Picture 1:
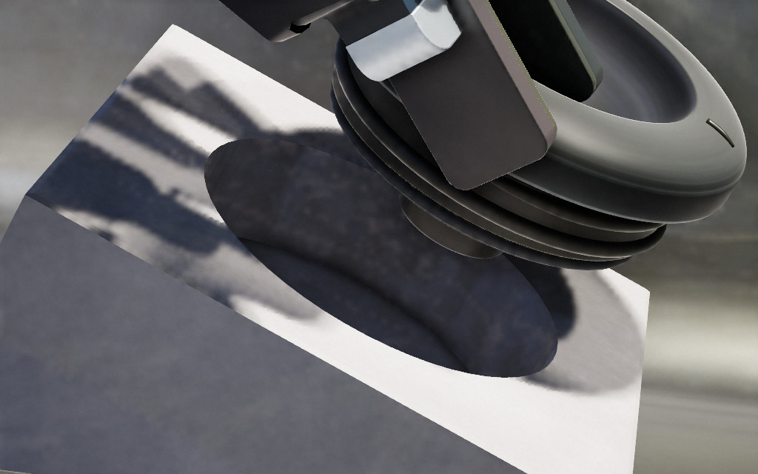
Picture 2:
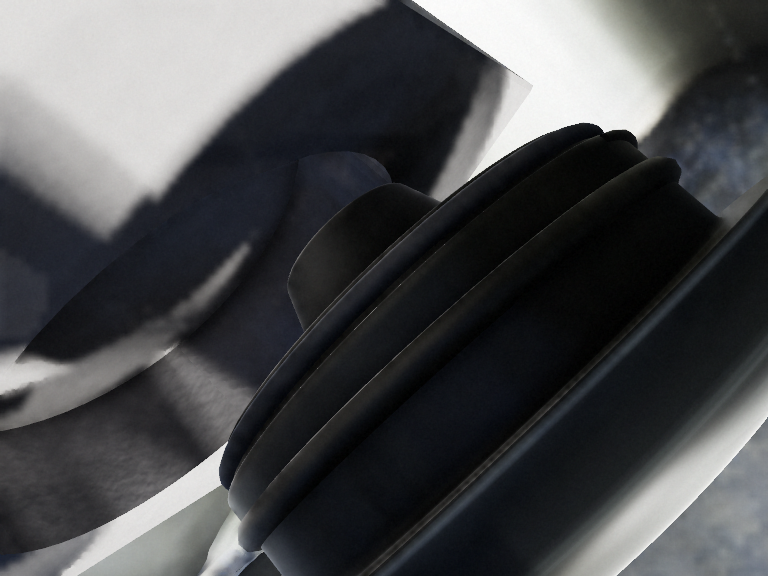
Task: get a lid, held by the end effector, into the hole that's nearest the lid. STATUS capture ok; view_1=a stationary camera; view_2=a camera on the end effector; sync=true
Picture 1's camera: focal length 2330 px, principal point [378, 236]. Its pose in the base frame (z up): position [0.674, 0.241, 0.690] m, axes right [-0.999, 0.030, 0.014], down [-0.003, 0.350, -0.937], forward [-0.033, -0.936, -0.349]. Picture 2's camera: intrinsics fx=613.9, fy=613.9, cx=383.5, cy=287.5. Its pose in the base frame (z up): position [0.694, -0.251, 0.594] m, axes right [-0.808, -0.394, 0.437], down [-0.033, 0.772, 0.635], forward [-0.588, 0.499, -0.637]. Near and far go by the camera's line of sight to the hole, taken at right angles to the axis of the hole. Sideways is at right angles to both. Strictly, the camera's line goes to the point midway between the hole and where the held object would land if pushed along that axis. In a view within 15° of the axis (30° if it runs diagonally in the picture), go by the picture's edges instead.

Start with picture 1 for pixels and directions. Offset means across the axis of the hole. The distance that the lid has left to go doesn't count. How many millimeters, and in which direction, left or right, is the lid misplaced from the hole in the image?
8.6 mm, right
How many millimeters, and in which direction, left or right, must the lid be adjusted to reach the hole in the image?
8.6 mm, left
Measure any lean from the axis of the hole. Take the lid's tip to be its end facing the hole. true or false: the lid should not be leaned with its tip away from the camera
true
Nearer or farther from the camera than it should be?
farther
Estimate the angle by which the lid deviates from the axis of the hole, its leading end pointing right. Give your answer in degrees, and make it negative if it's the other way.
1
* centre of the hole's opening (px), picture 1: [383, 252]
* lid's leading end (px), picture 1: [451, 222]
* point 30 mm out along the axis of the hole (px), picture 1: [457, 126]
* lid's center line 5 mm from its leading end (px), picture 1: [462, 203]
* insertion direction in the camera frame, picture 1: [-0.47, 0.80, 0.37]
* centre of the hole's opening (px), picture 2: [222, 357]
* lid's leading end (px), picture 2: [348, 241]
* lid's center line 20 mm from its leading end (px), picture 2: [437, 335]
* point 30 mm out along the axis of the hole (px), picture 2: [359, 497]
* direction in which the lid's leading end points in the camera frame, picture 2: [-0.67, -0.70, 0.24]
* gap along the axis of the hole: 3.1 mm
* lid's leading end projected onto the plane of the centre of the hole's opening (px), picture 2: [333, 229]
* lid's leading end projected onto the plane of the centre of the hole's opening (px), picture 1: [444, 234]
